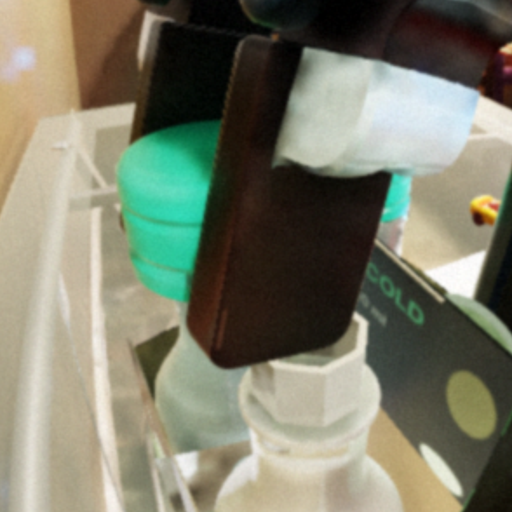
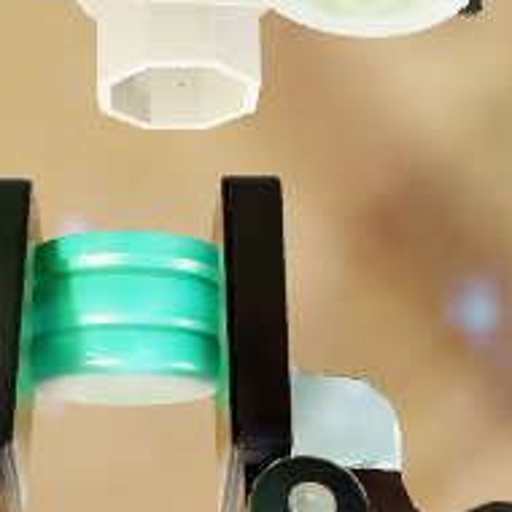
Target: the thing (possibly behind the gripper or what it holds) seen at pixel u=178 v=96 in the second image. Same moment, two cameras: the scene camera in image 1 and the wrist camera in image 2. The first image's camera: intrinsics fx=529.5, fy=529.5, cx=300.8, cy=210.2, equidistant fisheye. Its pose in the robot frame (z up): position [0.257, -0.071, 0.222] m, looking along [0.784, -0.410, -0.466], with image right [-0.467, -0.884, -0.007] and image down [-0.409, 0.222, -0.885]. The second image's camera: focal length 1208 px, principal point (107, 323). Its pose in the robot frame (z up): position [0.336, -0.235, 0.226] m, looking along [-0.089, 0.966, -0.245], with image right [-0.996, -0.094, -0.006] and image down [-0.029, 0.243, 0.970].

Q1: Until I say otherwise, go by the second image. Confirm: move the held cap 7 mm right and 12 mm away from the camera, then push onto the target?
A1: Not yet. That move goes the wrong way. Shift the held cap 7 mm right and 12 mm toward the camera. Then guide it straight on.
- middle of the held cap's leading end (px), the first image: (217, 252)
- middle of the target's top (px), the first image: (309, 331)
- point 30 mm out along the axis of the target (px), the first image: (309, 163)
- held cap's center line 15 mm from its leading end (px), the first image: (207, 157)
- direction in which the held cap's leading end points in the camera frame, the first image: [0.02, 0.88, 0.47]
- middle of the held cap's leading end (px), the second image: (125, 260)
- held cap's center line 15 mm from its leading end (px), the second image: (124, 376)
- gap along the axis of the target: 17 mm
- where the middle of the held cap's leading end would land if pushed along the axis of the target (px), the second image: (125, 137)
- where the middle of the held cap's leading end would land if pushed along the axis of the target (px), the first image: (226, 337)
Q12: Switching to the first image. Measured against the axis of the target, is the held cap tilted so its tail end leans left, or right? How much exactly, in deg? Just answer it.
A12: left, 1°
